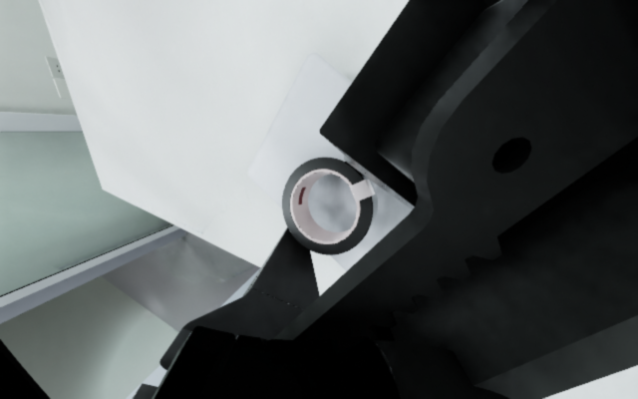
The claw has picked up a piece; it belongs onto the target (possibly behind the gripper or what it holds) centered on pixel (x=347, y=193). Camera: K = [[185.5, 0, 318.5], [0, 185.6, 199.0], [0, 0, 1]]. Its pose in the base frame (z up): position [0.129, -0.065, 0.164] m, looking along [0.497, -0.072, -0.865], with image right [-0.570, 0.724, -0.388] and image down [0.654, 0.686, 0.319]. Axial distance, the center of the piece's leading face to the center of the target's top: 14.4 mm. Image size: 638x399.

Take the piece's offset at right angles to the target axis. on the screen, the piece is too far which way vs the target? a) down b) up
a
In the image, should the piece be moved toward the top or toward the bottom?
Top
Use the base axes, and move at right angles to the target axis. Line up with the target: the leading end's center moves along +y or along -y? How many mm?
2.0 mm +y
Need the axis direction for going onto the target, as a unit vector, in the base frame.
[0.00, 0.00, -1.00]
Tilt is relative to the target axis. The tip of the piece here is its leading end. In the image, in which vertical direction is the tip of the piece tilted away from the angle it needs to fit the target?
Down
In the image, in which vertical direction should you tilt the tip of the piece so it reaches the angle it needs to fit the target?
Up
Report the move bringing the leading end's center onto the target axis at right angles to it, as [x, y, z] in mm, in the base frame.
[-4.7, 2.0, 0.0]
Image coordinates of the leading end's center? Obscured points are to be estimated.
(334, 203)
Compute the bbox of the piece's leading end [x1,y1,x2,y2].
[298, 161, 377, 244]
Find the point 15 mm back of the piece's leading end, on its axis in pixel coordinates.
(325, 206)
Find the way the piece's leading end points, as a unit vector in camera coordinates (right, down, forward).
[0.41, -0.09, 0.91]
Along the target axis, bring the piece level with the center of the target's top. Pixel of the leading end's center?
(340, 196)
